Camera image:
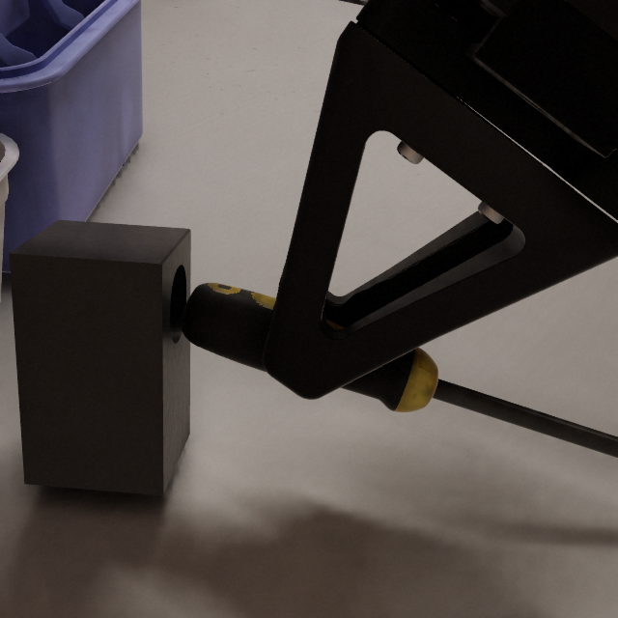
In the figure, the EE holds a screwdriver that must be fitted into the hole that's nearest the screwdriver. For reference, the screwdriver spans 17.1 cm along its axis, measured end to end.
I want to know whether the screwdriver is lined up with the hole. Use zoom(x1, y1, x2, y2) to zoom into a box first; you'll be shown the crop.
zoom(50, 120, 420, 490)
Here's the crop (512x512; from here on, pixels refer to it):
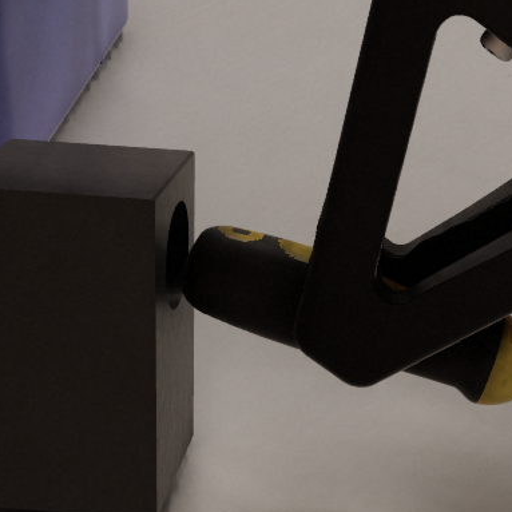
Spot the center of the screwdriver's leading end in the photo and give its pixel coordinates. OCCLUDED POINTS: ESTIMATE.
(187, 259)
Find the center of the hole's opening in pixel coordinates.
(177, 255)
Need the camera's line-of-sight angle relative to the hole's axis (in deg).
78
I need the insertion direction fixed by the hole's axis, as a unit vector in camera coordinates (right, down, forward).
[-1.00, -0.07, 0.06]
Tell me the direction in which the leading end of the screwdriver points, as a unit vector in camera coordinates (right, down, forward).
[-0.95, -0.31, -0.02]
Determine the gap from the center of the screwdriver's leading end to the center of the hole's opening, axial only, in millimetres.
1.9
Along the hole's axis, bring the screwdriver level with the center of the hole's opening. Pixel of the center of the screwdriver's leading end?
(177, 259)
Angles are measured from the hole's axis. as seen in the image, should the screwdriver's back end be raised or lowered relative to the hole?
it should be raised.
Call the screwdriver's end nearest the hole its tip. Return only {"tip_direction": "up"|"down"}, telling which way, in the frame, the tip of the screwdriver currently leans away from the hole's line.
{"tip_direction": "up"}
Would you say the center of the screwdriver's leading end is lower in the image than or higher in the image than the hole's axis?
Lower
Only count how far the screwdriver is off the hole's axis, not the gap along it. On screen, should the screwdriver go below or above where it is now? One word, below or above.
above
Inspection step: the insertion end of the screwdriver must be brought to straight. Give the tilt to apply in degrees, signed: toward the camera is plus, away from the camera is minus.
-4°
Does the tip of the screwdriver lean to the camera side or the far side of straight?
It leans to the camera side, by 4°.
